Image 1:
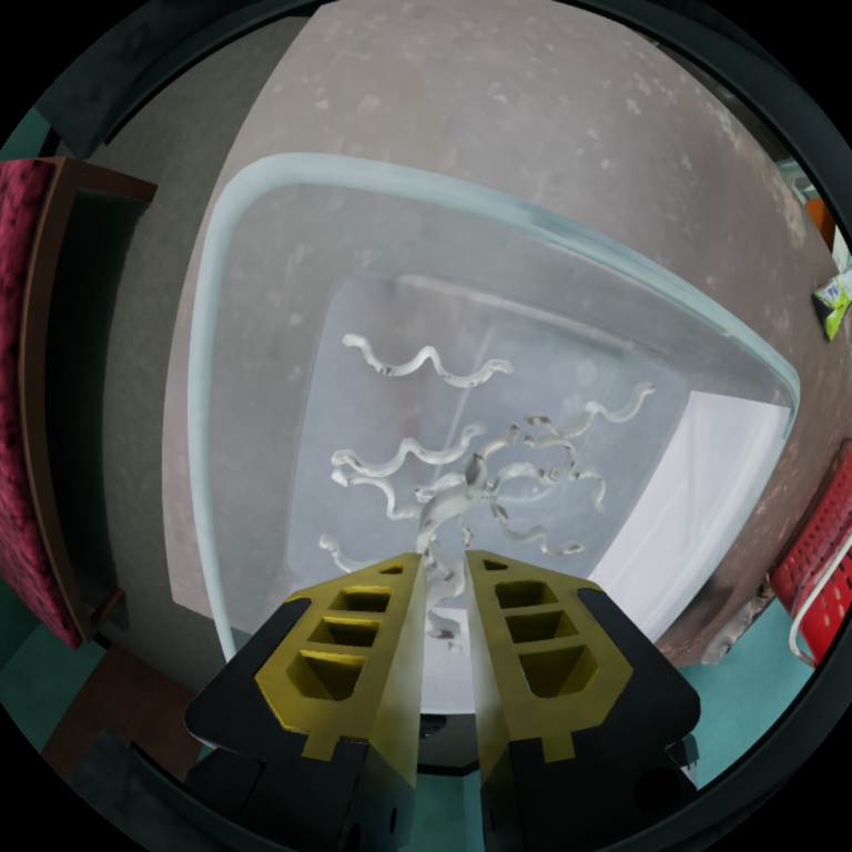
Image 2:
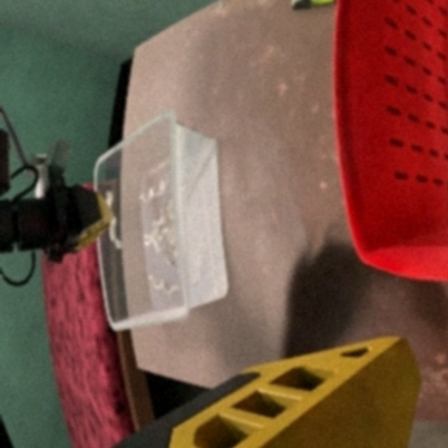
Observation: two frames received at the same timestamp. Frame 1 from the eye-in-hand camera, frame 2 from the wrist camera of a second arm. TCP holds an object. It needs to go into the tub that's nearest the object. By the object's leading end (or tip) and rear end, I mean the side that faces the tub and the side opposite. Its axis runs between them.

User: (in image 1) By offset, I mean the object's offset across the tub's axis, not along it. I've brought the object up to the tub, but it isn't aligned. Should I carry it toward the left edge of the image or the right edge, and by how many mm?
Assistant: The right edge, 23 mm
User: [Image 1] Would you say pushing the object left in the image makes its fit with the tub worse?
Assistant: Yes
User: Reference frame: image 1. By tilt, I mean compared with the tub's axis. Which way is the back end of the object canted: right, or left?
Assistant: It's canted left.
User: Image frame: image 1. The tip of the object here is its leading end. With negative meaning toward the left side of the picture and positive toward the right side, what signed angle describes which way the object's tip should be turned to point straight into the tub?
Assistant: -3.7°
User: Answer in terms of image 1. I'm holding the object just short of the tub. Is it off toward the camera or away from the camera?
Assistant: It's off toward the camera.
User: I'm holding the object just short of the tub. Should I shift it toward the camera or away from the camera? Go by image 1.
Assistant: I should shift it away from the camera.
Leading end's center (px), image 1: (443, 567)
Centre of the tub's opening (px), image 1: (524, 592)
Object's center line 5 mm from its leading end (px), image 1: (444, 579)
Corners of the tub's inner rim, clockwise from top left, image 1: (234, 174), (802, 391), (599, 694), (244, 678)
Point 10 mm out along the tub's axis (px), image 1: (531, 612)
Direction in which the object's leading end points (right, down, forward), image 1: [0.01, -0.39, 0.92]
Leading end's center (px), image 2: (114, 221)
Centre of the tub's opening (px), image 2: (130, 228)
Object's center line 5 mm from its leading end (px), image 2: (111, 221)
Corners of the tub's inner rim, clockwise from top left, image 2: (95, 165), (170, 111), (188, 311), (111, 325)
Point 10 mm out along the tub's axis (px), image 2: (124, 228)
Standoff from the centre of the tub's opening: 7 mm
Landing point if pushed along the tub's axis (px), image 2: (118, 221)
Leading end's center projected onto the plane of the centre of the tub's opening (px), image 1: (441, 551)
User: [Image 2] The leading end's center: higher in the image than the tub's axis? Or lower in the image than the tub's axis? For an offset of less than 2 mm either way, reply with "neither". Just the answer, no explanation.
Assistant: Higher
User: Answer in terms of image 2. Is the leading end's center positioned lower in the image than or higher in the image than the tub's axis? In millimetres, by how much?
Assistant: Higher, 9 mm
